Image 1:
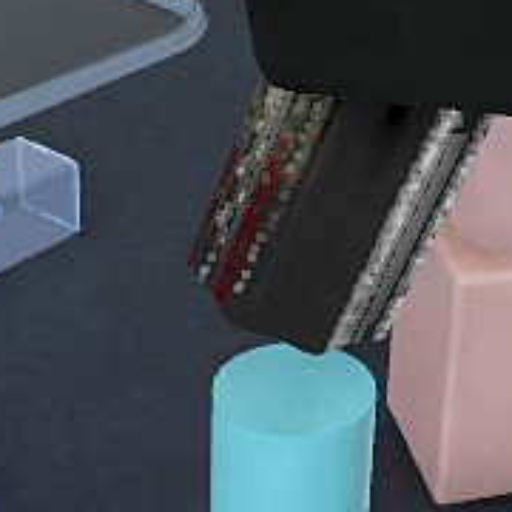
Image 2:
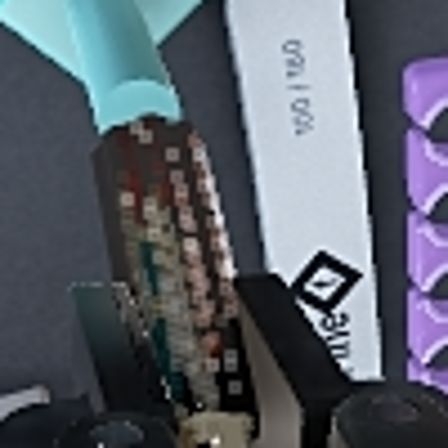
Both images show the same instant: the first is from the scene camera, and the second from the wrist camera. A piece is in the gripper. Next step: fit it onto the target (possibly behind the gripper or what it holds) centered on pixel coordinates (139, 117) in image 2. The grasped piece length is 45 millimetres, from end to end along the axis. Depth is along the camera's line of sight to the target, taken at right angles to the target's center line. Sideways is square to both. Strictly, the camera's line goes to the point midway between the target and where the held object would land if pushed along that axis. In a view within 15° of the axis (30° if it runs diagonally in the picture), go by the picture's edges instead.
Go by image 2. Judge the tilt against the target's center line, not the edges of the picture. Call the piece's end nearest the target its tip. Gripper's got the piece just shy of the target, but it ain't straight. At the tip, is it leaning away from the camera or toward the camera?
Toward
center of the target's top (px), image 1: [295, 387]
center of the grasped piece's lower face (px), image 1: [296, 274]
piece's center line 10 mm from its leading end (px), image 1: [343, 171]
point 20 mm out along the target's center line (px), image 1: [304, 149]
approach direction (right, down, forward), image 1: [-0.14, 0.87, 0.47]
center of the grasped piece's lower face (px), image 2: [147, 152]
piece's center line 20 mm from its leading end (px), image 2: [172, 270]
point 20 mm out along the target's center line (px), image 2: [162, 189]
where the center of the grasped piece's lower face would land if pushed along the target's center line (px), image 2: [136, 117]
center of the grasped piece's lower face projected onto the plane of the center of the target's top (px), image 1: [291, 390]
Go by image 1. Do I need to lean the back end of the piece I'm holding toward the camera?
No.
